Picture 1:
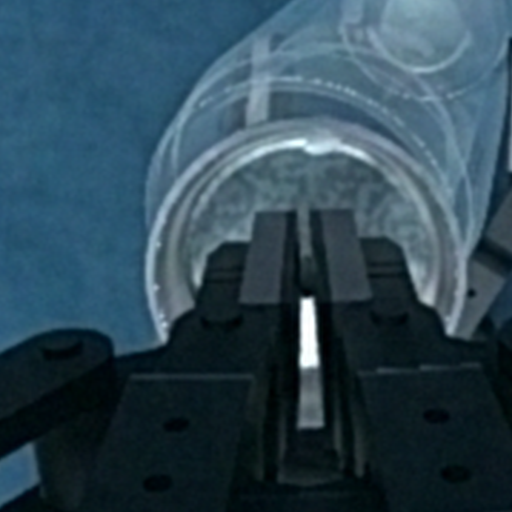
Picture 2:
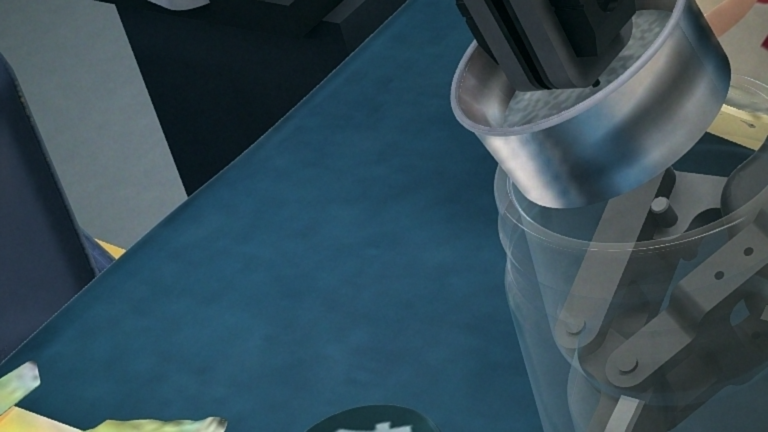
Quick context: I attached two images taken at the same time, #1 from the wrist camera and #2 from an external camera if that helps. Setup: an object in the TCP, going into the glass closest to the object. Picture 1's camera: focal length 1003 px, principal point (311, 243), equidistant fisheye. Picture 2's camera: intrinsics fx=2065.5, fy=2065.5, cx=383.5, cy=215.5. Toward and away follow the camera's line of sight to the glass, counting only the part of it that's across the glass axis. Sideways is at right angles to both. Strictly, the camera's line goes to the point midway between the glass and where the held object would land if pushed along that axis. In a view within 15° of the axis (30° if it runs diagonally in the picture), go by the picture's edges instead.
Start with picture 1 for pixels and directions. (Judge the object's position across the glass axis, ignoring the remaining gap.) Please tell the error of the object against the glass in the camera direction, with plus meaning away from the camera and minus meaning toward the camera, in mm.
-2.7 mm
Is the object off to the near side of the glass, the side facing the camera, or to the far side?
near
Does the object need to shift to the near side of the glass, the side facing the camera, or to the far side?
far
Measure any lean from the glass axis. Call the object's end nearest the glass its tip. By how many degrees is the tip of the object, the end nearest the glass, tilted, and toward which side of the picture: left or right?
7° to the left
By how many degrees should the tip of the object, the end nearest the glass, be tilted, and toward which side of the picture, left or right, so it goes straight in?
7° to the right
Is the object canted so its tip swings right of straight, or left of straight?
Left
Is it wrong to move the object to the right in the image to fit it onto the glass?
Yes
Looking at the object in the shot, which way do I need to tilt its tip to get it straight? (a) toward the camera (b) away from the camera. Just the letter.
a
